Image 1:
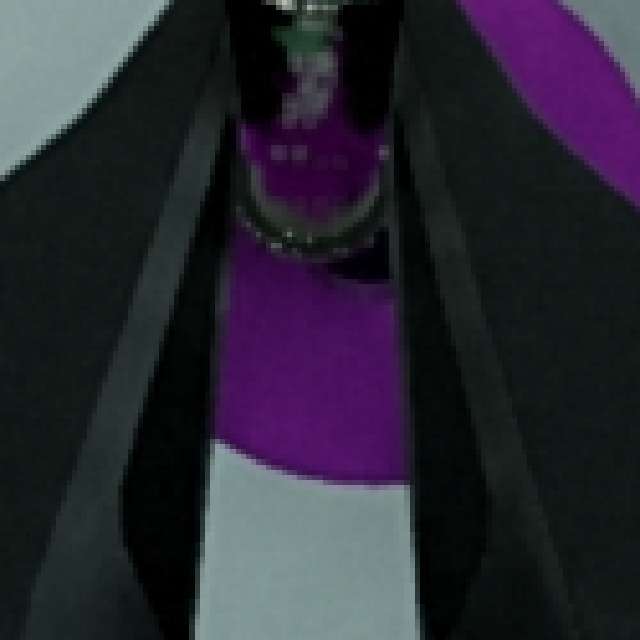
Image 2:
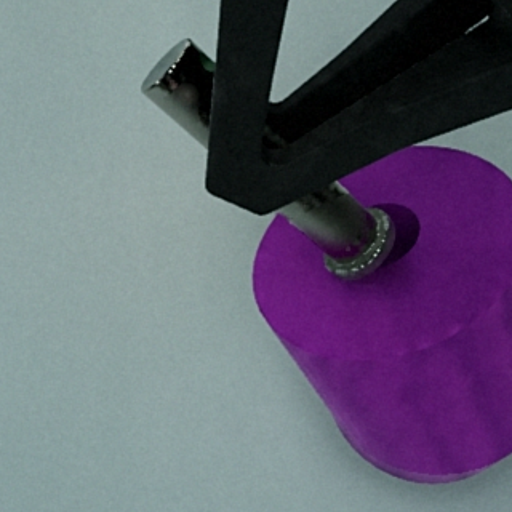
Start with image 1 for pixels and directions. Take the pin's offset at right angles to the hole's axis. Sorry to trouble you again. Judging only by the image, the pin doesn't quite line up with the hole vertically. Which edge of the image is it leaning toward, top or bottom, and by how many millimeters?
Top, 3 mm
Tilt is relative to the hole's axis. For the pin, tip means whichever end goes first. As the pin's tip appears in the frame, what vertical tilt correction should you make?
Tip tilted up
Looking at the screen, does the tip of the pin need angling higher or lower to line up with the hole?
Higher
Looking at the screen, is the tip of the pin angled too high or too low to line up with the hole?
Too low
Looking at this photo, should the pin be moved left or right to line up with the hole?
It should be moved right.
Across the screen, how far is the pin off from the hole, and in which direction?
8 mm to the left
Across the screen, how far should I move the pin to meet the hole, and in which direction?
8 mm to the right
